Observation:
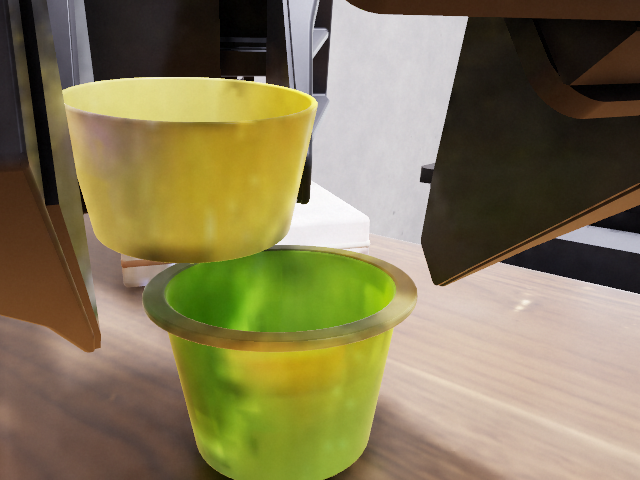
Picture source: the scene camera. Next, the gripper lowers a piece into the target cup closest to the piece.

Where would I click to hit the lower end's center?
[195, 223]

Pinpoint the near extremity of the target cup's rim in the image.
[292, 330]

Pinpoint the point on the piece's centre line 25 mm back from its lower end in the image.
[191, 110]

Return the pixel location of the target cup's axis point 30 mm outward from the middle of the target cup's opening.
[280, 138]

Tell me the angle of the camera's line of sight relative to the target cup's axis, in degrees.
70°

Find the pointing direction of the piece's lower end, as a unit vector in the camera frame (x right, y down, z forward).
[-0.06, 0.92, 0.39]

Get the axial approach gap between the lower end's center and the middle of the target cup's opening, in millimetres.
9.8 mm

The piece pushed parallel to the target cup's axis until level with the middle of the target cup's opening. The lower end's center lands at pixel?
[197, 264]

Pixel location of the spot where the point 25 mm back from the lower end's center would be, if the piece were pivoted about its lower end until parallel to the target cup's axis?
[189, 108]

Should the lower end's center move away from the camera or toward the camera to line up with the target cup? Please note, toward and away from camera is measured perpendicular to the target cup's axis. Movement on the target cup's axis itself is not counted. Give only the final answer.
Toward

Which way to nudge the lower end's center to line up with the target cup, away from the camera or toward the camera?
Toward

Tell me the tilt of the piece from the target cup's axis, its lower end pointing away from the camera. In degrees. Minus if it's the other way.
+7

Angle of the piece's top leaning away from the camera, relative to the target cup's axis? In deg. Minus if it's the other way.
-7

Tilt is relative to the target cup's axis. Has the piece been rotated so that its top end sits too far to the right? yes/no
yes
